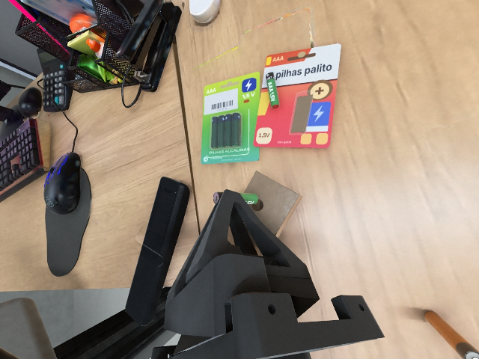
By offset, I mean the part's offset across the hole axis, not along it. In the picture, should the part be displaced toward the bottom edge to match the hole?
Yes
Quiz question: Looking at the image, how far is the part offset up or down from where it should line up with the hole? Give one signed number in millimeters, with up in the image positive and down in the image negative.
+5.8 mm
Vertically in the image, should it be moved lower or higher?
Lower
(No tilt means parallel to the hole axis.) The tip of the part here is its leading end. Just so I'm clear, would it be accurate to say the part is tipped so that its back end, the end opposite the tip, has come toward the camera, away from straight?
No
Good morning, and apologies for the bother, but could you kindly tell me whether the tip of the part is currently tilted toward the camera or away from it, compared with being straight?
Toward
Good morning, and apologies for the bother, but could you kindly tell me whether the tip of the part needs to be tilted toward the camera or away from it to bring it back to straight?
Away
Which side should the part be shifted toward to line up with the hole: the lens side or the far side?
the lens side
